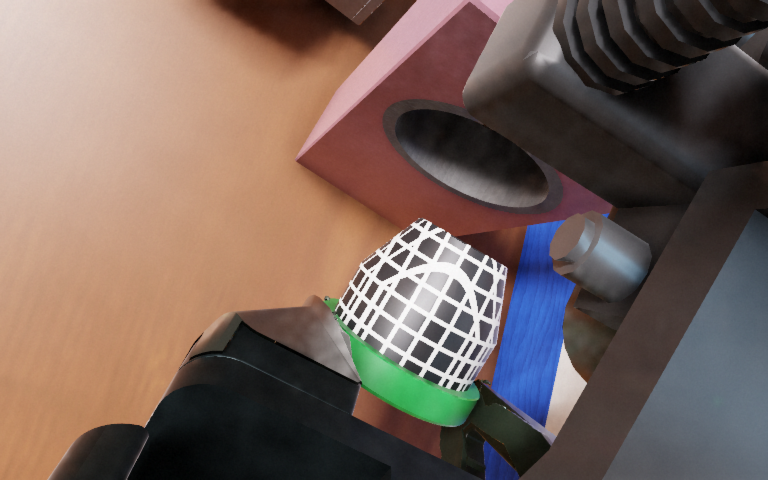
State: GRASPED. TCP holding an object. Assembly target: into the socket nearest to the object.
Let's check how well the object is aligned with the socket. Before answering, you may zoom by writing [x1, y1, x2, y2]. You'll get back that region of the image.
[348, 60, 768, 480]
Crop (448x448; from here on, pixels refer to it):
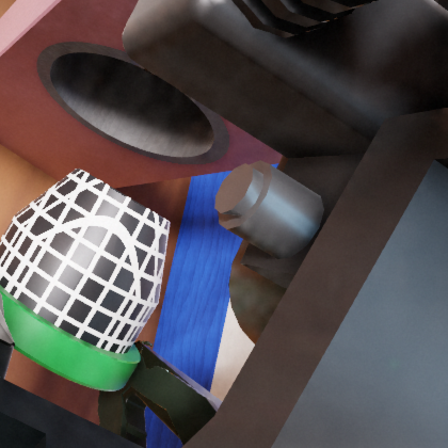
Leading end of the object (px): [123, 194]
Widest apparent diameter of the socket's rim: 179 px
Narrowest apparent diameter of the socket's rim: 74 px
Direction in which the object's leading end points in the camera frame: [0.51, -0.86, -0.06]
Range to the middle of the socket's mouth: 15.8 cm
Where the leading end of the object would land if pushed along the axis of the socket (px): [163, 115]
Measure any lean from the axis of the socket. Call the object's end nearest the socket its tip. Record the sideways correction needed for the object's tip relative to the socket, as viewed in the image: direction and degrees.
Left, 4°
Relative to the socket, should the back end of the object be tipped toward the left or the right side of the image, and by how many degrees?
Toward the right side, 4 degrees
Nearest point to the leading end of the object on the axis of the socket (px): [89, 184]
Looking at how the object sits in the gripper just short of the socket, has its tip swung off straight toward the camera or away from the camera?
Its tip has swung 17° toward the camera.
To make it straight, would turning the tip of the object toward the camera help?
No
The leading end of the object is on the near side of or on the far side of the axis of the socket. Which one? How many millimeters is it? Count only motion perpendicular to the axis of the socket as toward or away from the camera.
Near side, 5.6 mm
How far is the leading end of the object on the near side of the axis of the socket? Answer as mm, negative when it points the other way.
5.6
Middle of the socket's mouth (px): [128, 109]
